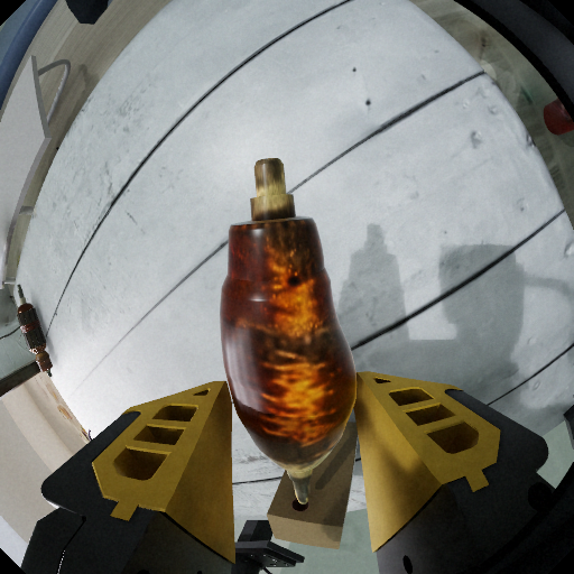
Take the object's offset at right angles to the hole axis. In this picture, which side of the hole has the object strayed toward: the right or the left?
It has strayed toward the right.
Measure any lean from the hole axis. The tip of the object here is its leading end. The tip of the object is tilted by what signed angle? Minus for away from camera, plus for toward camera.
-3°
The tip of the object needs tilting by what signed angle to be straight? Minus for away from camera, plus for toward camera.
+3°
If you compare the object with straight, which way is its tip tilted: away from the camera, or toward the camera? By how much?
Away from the camera, 3 degrees
